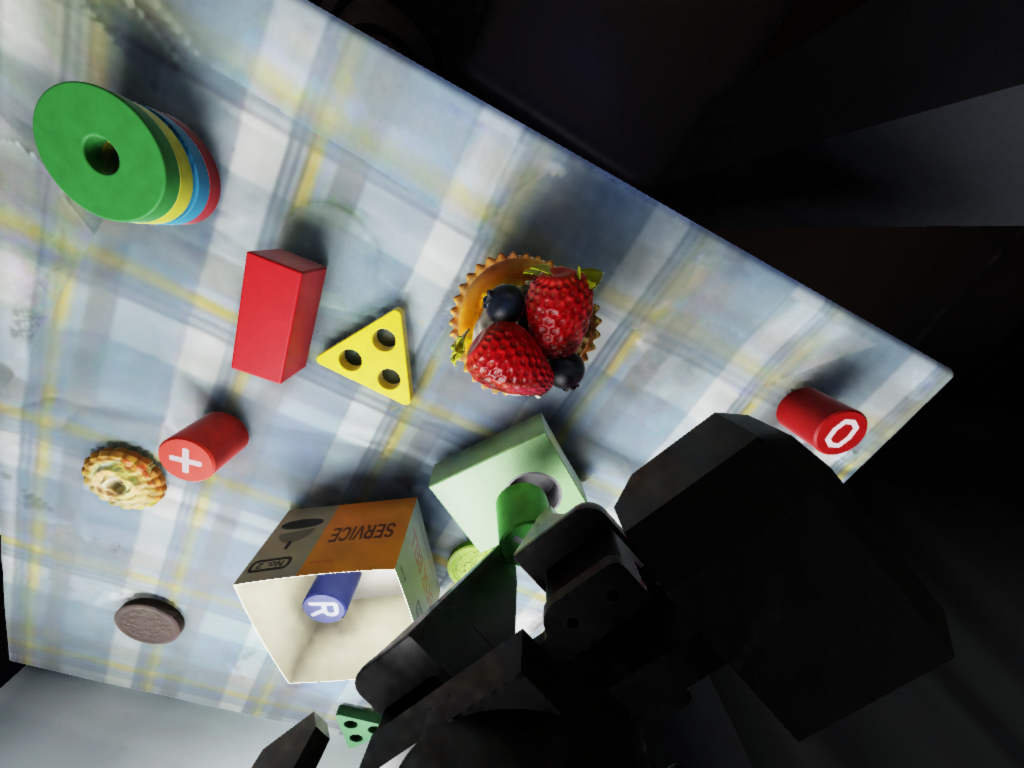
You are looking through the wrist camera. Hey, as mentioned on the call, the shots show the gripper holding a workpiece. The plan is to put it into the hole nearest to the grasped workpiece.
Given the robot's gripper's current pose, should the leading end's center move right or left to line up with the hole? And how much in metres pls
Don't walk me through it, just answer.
0.0068 m right
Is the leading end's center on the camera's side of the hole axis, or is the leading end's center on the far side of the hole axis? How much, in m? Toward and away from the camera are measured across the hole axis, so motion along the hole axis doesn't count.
0.0097 m to the camera's side
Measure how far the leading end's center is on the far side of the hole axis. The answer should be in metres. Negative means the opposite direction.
-0.0097
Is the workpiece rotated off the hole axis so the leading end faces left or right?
left
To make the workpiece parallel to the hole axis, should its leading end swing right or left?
right
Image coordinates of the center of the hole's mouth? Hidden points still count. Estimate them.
(532, 496)
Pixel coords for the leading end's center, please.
(521, 503)
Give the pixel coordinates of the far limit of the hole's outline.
(534, 517)
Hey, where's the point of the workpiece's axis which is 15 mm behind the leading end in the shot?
(525, 522)
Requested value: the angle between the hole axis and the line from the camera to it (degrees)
40.1
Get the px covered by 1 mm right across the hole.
1.7
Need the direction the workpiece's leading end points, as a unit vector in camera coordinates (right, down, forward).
[-0.10, -0.37, 0.93]
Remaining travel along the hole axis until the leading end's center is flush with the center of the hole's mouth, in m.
0.0160 m
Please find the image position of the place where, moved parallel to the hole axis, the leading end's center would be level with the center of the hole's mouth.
(519, 484)
